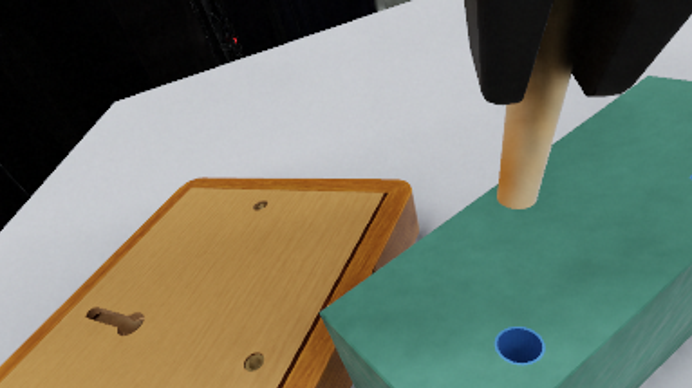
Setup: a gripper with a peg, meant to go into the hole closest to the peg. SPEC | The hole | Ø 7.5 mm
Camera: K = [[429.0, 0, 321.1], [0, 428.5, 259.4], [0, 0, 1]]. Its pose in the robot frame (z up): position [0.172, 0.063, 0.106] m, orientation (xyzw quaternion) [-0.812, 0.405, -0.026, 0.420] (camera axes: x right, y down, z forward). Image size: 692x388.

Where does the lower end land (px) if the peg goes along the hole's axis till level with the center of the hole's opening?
(517, 334)
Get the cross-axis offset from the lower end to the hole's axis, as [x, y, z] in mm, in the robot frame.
[-1.8, -1.3, 0.0]
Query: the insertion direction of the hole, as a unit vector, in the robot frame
[0.00, 0.00, -1.00]
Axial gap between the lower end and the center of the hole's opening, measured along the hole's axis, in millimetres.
32 mm
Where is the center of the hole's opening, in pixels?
(519, 345)
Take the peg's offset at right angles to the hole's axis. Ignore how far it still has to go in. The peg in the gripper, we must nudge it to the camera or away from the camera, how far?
To the camera, 2 mm.
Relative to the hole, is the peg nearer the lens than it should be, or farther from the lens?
Farther
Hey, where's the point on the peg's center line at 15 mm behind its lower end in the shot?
(536, 92)
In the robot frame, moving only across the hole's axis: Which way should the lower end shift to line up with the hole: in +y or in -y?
-y
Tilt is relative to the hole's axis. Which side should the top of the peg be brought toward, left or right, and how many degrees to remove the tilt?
Left, 8°
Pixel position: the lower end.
(516, 197)
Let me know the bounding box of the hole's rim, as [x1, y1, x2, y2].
[497, 328, 542, 363]
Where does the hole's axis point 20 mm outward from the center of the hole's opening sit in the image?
(519, 269)
